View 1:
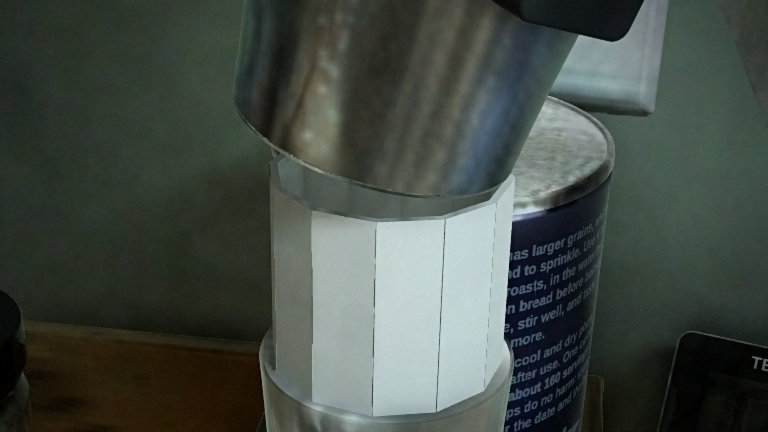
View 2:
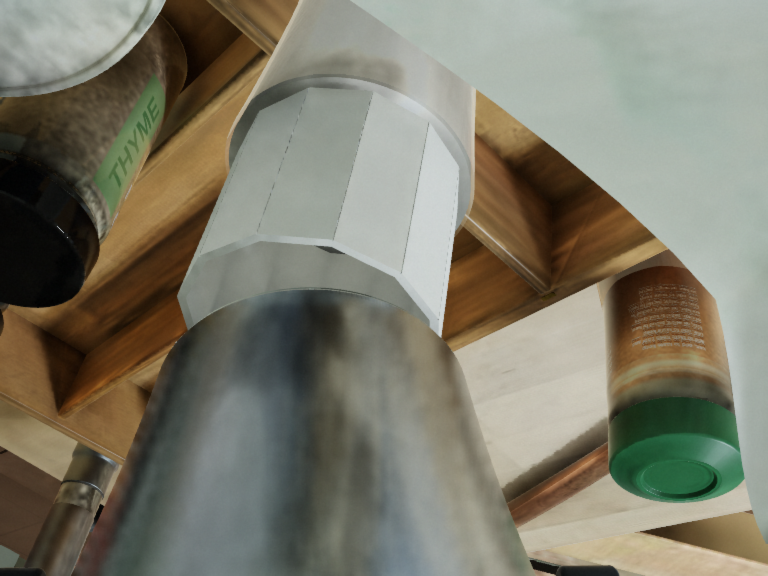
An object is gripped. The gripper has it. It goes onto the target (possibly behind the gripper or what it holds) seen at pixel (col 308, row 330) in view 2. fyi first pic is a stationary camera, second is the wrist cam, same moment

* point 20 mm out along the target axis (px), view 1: [394, 60]
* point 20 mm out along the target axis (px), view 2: [280, 436]
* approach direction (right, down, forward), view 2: [0.14, -0.73, 0.67]

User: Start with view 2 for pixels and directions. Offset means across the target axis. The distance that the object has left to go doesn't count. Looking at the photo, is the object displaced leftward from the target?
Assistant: No

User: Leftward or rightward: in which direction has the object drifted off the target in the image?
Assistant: Rightward
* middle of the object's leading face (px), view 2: [313, 406]
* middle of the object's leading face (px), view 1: [374, 125]
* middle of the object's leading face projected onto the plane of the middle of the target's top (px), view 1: [373, 182]

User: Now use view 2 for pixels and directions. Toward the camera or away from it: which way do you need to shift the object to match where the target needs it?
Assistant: Toward

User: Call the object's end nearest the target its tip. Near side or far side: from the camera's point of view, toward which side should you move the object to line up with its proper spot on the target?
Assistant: Near side
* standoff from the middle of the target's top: 10.4 mm
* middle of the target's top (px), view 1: [391, 170]
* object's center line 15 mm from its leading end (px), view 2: [311, 482]
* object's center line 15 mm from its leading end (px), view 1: [398, 42]

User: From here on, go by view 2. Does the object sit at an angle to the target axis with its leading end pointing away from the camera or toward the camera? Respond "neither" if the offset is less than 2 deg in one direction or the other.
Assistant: away

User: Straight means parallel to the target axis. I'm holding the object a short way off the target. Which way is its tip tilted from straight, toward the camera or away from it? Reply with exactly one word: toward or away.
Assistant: away
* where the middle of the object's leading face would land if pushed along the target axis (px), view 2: [326, 354]

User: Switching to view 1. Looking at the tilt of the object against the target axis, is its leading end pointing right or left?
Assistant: left

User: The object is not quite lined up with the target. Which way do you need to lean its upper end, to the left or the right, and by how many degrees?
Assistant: To the left, 14°

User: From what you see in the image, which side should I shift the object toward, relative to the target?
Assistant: The right

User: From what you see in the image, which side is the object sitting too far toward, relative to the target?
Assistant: The left

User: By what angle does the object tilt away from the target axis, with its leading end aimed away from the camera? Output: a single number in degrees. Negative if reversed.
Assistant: 3
